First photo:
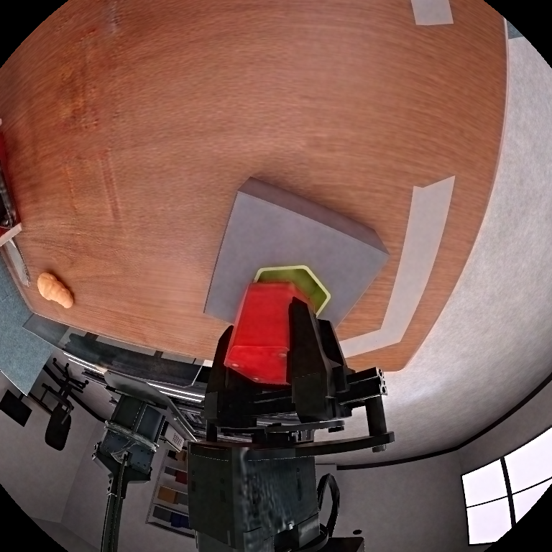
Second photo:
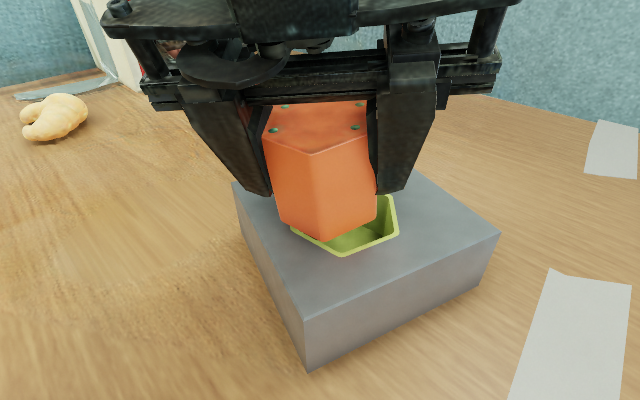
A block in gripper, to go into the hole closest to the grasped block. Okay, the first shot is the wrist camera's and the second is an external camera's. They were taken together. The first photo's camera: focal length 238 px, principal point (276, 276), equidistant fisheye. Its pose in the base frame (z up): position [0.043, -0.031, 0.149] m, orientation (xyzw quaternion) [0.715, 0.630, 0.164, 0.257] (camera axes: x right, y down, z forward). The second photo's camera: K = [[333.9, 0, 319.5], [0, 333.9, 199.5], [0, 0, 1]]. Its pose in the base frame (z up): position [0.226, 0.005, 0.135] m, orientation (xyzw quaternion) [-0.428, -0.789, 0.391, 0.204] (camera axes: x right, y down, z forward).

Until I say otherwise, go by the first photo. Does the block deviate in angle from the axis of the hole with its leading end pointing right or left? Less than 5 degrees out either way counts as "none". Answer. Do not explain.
none

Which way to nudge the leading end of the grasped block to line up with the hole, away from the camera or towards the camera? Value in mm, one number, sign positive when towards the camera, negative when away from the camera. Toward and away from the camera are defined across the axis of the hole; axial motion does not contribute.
3

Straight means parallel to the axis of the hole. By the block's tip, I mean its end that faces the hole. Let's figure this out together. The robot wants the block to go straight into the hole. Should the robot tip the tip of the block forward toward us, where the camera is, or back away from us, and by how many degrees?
Back away from us, 6 degrees.

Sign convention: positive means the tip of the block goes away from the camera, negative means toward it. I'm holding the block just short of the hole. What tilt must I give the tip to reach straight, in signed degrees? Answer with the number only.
6

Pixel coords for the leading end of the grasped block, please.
(276, 307)

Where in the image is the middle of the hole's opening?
(287, 299)

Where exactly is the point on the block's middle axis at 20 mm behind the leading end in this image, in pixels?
(272, 335)

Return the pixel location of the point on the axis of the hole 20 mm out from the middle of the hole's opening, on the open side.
(285, 324)

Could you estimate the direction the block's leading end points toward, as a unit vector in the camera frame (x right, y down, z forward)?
[0.11, -0.66, 0.74]

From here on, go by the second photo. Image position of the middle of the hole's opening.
(343, 212)

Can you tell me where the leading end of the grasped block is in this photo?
(327, 201)

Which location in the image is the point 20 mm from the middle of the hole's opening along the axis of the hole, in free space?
(344, 172)

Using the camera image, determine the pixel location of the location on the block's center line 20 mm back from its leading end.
(323, 162)

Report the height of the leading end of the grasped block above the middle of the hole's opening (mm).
4

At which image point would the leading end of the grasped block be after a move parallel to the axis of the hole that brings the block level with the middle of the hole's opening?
(327, 209)

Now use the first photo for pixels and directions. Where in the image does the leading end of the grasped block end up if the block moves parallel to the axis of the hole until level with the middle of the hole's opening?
(276, 302)
